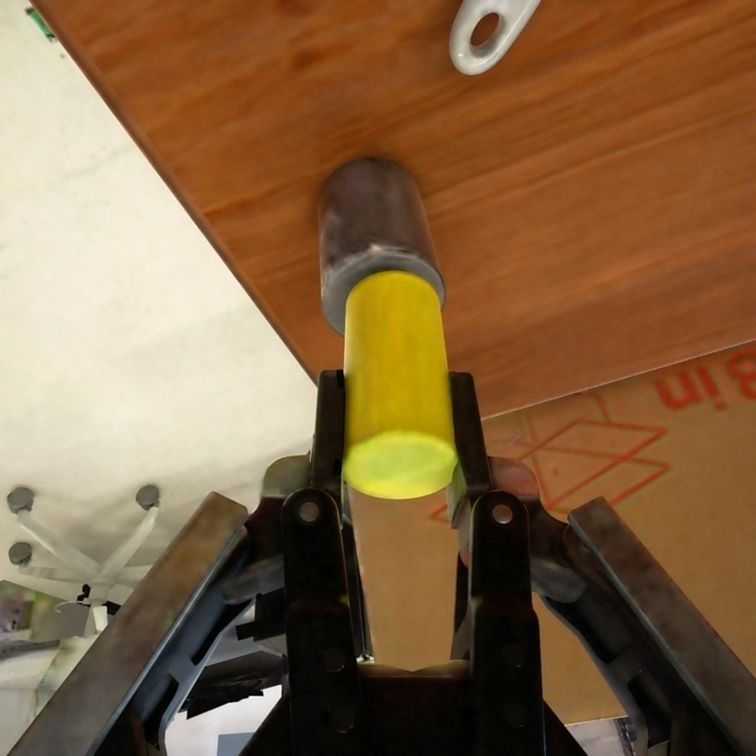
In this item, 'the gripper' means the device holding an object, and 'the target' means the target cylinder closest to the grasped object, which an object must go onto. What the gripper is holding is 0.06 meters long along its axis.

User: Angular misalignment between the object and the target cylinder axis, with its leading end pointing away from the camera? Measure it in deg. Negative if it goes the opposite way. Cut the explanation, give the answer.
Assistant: 0
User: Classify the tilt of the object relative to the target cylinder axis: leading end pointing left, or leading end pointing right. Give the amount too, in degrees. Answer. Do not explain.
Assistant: Right, 5 degrees
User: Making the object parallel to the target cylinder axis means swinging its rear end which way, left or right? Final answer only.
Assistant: Right
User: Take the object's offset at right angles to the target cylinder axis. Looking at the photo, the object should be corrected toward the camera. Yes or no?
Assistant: No
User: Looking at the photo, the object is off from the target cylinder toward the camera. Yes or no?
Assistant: Yes
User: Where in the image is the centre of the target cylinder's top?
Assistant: (384, 303)
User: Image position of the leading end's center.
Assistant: (392, 306)
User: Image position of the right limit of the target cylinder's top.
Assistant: (446, 292)
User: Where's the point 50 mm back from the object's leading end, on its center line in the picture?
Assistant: (398, 436)
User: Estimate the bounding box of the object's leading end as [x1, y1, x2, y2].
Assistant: [346, 269, 438, 338]
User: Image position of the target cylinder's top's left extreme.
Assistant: (322, 313)
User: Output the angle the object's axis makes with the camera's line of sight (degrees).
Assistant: 42 degrees
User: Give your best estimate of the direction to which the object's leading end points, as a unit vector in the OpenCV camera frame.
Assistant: [-0.01, -0.76, 0.65]
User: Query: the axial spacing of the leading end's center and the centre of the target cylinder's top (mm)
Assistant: 12 mm
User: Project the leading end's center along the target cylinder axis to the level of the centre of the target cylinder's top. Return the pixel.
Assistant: (388, 282)
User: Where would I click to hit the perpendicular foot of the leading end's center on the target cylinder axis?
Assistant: (388, 327)
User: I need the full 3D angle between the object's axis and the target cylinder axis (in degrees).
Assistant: 5 degrees
